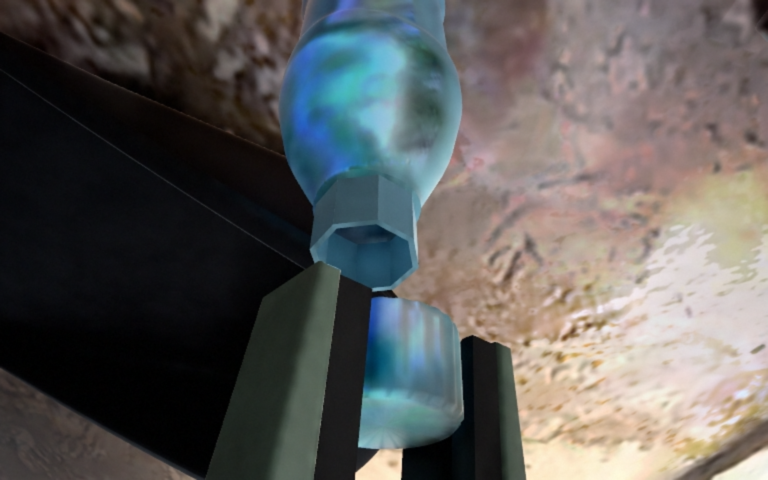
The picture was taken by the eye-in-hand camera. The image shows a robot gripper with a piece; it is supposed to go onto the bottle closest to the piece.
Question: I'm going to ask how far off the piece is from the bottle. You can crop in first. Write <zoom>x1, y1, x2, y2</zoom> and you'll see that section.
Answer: <zoom>260, 140, 560, 440</zoom>
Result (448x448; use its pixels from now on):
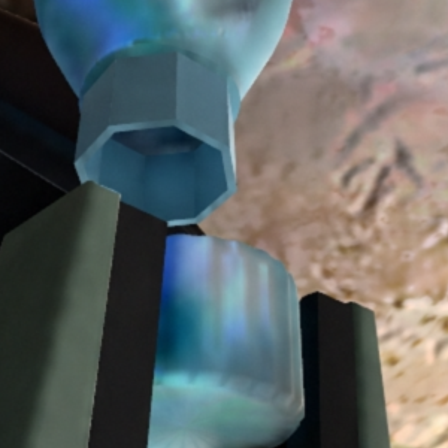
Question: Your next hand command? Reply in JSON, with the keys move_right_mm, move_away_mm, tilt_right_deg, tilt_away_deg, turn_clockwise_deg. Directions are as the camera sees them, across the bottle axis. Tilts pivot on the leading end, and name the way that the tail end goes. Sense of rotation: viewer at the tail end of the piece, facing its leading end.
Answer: {"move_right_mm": -5.0, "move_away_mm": -1.4, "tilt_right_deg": 0, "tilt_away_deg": -7, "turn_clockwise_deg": 0}
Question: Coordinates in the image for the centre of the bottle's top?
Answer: (156, 177)
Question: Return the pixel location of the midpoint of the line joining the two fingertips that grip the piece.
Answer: (196, 287)
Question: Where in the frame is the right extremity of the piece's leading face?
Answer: (296, 294)
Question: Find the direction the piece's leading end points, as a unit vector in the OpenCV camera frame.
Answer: [0.02, -0.79, 0.61]
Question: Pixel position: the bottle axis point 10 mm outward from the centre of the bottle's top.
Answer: (154, 225)
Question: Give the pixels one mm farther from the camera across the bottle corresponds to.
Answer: 4.2
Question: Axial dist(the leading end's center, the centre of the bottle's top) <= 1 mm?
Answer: no
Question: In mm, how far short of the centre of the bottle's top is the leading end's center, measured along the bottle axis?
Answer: 21 mm
